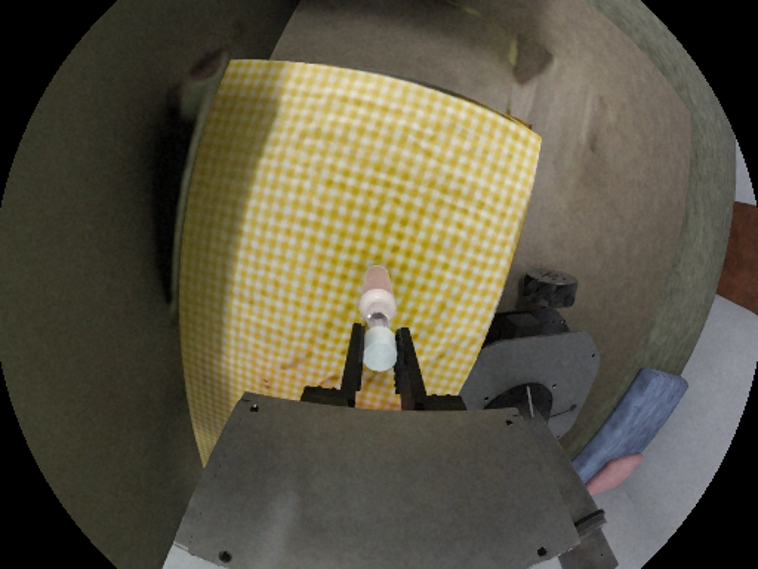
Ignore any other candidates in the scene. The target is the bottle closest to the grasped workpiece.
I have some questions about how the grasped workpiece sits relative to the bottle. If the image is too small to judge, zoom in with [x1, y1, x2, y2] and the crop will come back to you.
[320, 260, 470, 410]
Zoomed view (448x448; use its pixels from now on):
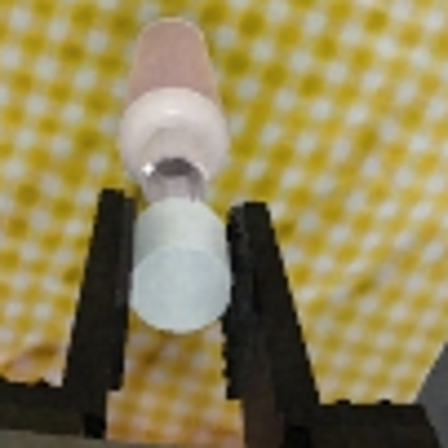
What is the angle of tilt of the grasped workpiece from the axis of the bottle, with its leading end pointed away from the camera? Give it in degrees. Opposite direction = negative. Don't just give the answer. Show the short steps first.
Leading end at (177, 239)
20 mm back along its center line: (179, 278)
If it were straight, that would be at (178, 278)
The difference has a component of 0.1 px away from the camera
At about 3.35 px/mm, that's 0.1 / 3.35 = 0.0 mm
Its back end leans asin(0.0 / 20) = 0° that way
Answer: 0
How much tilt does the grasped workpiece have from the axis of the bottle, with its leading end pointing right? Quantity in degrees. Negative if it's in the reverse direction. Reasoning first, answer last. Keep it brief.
Leading end at (177, 239)
20 mm back along its center line: (179, 278)
If it were straight, that would be at (178, 278)
The difference has a component of 1.2 px right
At about 4.05 px/mm, that's 1.2 / 4.05 = 0.3 mm
Its back end leans asin(0.3 / 20) = 1° that way, so its leading end points left
Answer: -1
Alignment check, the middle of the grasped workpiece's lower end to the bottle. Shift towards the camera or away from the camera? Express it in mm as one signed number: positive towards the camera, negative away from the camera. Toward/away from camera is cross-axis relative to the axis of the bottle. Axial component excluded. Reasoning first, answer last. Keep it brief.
Leading end at (177, 239), bottle at (174, 183)
Gap along the axis ≈ 23.6 mm
Pushed straight on, it lands at (177, 201)
Its miss has a component of 17.6 px away from the camera
Scale that way ≈ 3.01 px/mm
Offset = 17.6 / 3.01 = 5.8 mm
Answer: 5.8
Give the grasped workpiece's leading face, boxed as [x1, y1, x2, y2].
[130, 197, 225, 279]
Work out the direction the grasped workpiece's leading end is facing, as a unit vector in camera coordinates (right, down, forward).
[-0.02, -0.30, 0.95]
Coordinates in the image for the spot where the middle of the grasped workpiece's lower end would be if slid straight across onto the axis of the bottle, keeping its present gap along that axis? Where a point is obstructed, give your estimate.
(175, 220)
